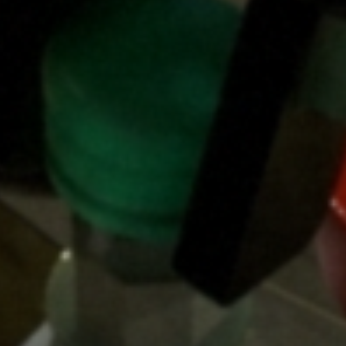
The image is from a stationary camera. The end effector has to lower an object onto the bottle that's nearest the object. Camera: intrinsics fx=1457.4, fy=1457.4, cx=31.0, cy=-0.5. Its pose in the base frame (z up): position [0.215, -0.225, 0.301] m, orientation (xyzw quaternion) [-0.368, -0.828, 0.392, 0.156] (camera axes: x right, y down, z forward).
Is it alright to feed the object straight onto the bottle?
Yes. It's lined up and straight, so slide it straight on.
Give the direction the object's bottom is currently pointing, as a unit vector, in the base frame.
[-0.01, -0.01, -1.00]
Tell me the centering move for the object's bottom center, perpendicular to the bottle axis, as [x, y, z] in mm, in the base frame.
[0.0, -0.4, 0.0]
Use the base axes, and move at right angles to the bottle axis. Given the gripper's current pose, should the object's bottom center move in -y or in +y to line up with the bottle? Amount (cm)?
0.0 cm
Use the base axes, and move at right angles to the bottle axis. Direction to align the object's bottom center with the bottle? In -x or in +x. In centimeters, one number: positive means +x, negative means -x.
0.0
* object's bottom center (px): (156, 156)
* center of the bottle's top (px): (151, 221)
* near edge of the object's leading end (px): (153, 243)
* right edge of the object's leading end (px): (268, 161)
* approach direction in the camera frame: [0.03, 0.77, 0.64]
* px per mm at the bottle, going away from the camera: 6.2
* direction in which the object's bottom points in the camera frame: [0.03, 0.75, 0.66]
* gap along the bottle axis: 1.2 cm
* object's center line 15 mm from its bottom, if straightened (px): (160, 61)
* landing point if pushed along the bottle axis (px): (154, 222)
